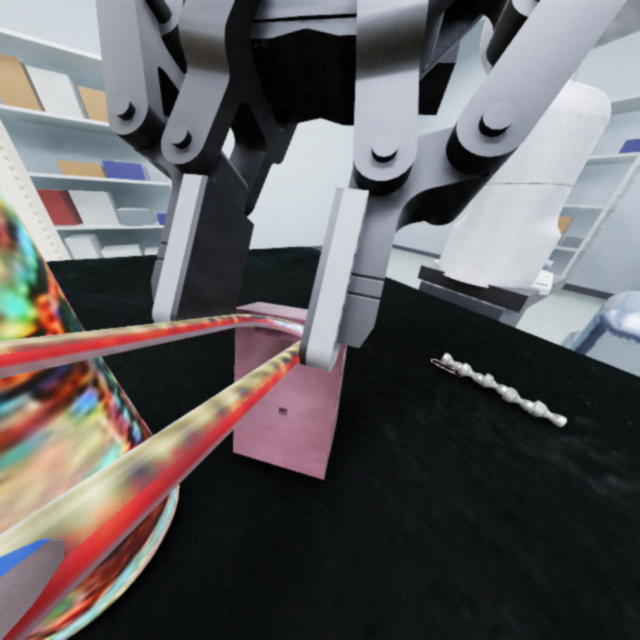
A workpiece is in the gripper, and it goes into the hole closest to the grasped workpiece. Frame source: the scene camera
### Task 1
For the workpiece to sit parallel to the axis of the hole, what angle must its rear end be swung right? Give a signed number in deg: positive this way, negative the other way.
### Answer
-2
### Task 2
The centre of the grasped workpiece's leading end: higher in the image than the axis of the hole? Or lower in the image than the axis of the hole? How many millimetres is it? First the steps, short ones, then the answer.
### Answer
Leading end at (286, 324), hole at (289, 333)
Gap along the axis ≈ 5.0 mm
Pushed straight in, it lands at (291, 321)
Its miss has a component of 11.8 px up in the image
Scale that way ≈ 2.43 px/mm
Offset = 11.8 / 2.43 = 4.9 mm
Final answer: 4.9 mm higher
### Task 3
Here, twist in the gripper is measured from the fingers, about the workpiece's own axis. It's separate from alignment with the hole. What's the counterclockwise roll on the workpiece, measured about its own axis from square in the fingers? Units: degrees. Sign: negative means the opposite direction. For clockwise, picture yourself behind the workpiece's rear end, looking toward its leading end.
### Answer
-2
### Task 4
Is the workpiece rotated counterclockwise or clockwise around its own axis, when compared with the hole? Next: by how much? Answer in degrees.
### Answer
4° clockwise
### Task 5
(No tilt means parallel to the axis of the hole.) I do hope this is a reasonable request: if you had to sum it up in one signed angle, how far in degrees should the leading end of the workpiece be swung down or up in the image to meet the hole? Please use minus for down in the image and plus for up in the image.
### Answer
+6°
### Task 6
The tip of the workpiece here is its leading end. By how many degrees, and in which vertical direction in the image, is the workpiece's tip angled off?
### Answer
6° down
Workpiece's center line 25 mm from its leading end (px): (254, 337)
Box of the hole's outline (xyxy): [253, 320, 328, 347]
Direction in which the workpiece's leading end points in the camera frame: [0.17, -0.10, 0.98]
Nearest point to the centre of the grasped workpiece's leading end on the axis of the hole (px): (285, 337)
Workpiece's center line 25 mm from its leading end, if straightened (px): (251, 347)
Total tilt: 7°
